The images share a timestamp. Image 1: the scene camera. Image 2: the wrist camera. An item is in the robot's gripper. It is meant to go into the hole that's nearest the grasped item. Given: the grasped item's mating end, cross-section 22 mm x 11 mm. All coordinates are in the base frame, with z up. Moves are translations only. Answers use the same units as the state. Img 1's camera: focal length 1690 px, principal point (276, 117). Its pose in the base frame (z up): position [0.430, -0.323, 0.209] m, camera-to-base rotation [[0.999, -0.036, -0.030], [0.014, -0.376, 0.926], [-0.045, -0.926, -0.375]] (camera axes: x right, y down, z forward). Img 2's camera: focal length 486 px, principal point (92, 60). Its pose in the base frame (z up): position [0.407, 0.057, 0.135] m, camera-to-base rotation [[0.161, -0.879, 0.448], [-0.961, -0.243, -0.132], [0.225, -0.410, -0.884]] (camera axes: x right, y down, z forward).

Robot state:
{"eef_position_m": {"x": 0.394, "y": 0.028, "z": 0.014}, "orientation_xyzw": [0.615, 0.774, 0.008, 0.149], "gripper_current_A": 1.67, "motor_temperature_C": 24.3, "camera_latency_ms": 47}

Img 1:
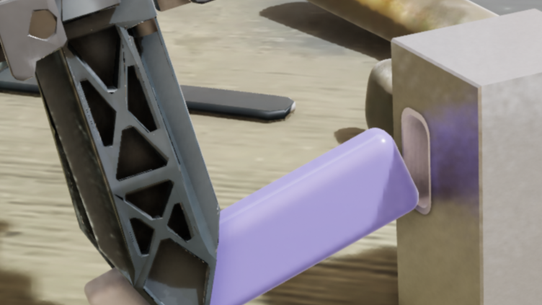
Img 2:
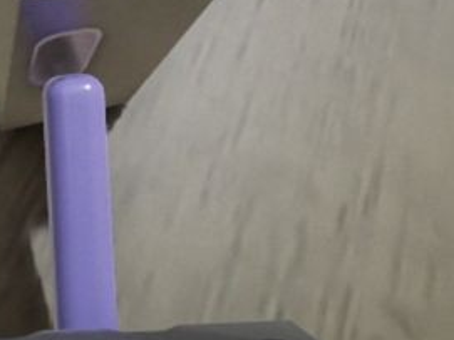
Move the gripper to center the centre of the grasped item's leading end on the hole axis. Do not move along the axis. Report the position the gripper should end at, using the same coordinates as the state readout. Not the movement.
{"x": 0.394, "y": 0.028, "z": 0.013}
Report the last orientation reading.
[0.615, 0.774, 0.008, 0.149]
